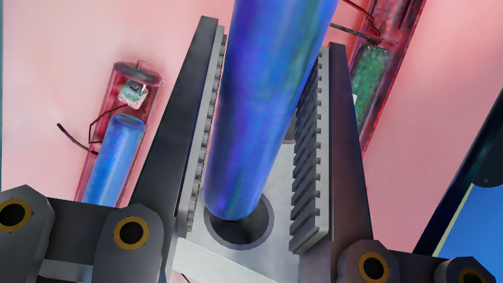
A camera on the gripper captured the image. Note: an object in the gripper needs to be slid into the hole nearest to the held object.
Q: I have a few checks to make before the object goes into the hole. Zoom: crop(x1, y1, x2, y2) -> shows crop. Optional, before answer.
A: crop(80, 13, 350, 283)
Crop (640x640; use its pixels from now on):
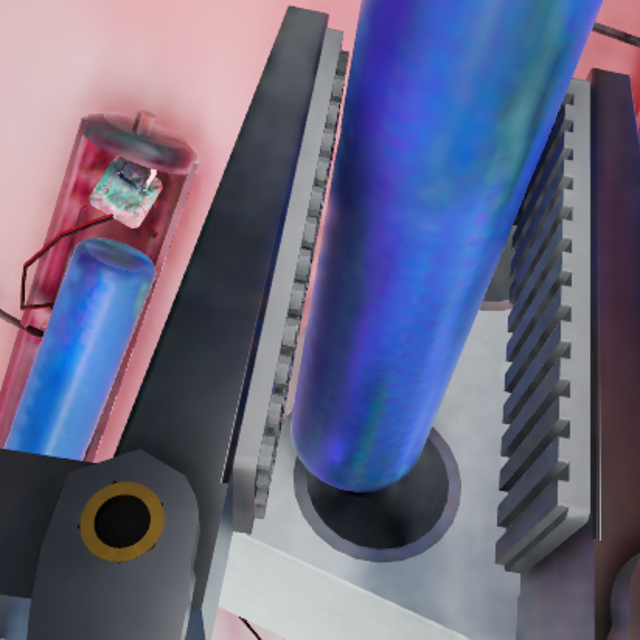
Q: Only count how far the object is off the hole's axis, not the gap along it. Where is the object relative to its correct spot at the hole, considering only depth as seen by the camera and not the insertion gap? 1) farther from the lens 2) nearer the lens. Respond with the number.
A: 1
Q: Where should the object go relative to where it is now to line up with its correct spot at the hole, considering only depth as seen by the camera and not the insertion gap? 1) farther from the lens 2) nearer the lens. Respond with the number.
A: 2
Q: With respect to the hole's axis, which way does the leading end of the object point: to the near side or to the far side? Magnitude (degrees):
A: 3.6° to the near side
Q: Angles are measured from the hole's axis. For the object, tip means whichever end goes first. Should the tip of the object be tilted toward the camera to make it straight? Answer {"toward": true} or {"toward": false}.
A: {"toward": false}
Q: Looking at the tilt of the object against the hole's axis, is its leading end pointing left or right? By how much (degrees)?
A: 1.5° right
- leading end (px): (356, 436)
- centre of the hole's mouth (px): (378, 478)
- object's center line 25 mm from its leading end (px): (377, 359)
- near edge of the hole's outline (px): (355, 544)
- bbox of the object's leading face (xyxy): [291, 383, 419, 495]
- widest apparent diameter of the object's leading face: 129 px
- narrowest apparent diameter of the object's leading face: 111 px
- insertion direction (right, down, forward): [-0.19, 0.56, 0.80]
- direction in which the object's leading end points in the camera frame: [-0.19, 0.62, 0.76]
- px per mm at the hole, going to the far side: 5.0
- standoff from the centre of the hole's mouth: 2.2 mm
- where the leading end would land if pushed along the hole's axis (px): (354, 442)
